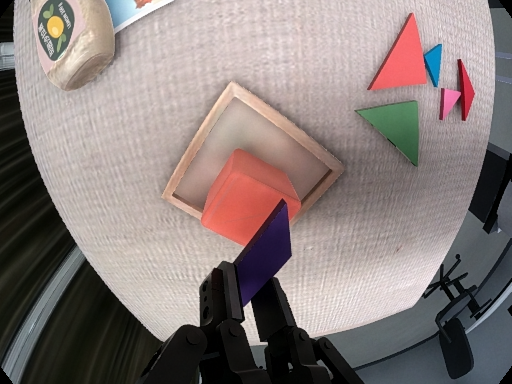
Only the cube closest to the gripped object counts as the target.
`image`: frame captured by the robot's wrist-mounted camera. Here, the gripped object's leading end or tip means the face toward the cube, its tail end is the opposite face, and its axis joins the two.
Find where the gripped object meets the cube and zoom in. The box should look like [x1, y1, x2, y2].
[120, 140, 360, 380]
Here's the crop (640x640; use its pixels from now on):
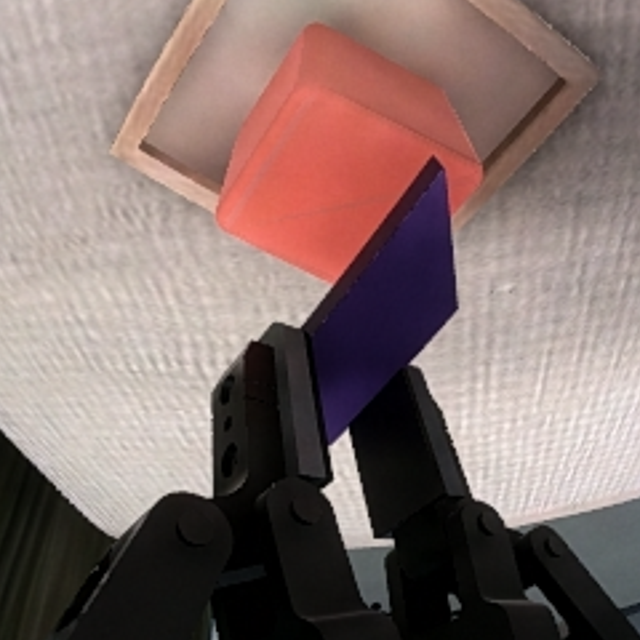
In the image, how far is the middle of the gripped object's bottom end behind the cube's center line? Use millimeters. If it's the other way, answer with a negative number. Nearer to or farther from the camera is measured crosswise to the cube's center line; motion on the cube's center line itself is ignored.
7.7
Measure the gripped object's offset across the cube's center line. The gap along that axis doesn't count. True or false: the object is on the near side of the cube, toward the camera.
False
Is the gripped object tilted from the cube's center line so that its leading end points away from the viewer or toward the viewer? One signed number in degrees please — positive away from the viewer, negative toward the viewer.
4
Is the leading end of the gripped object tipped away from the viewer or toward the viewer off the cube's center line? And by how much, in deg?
Away, 4°
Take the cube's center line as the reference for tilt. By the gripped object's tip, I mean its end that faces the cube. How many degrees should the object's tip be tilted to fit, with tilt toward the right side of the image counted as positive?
11°
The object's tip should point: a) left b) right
b
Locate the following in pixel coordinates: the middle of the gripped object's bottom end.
(370, 317)
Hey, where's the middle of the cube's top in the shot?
(346, 205)
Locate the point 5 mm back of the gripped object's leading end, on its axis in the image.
(376, 332)
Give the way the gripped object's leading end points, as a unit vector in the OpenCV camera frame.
[-0.23, -0.41, 0.88]
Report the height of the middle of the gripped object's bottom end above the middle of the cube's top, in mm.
31.6 mm
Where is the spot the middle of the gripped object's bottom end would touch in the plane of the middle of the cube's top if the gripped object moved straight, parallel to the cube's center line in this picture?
(364, 228)
